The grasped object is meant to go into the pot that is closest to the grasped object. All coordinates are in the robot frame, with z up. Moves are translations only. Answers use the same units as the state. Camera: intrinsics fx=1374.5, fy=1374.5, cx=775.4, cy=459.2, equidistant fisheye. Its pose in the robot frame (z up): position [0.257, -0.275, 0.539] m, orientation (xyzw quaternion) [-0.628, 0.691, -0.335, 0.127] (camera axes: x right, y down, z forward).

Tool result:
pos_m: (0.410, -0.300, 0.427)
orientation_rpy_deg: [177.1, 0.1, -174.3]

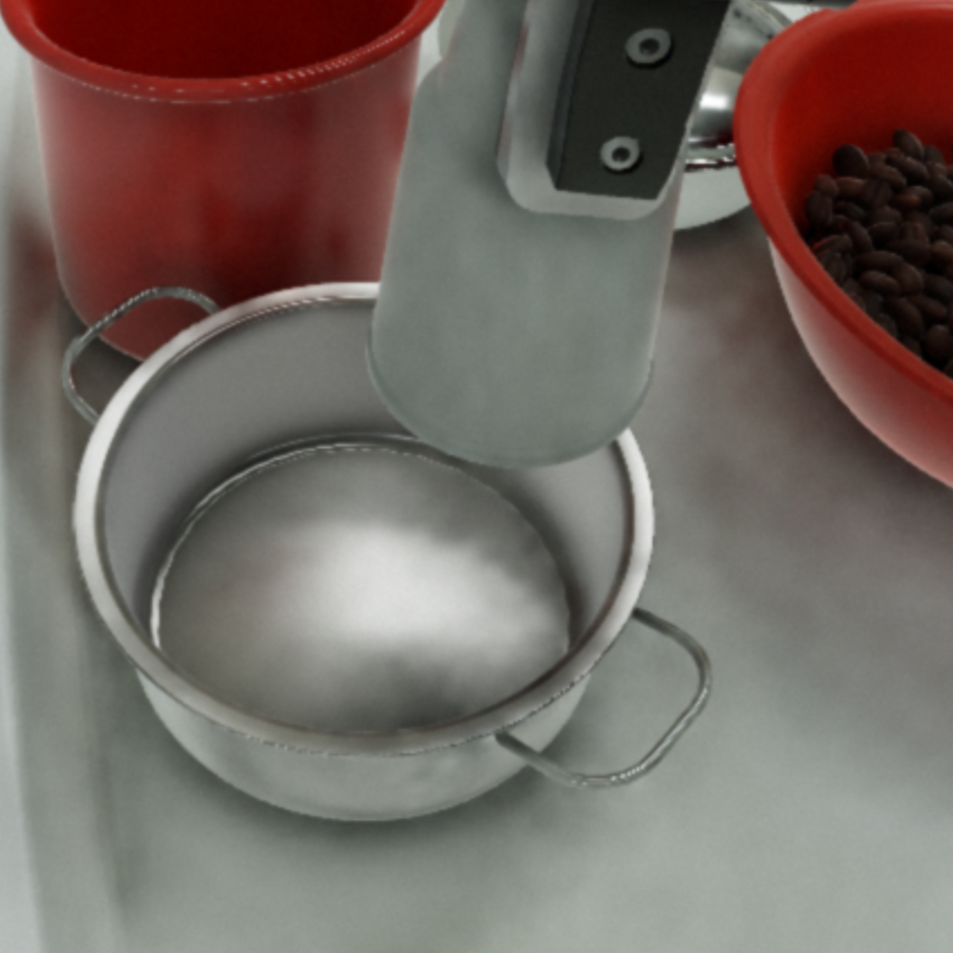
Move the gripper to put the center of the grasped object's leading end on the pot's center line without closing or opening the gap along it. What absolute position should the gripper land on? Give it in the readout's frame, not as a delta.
(0.398, -0.277, 0.427)
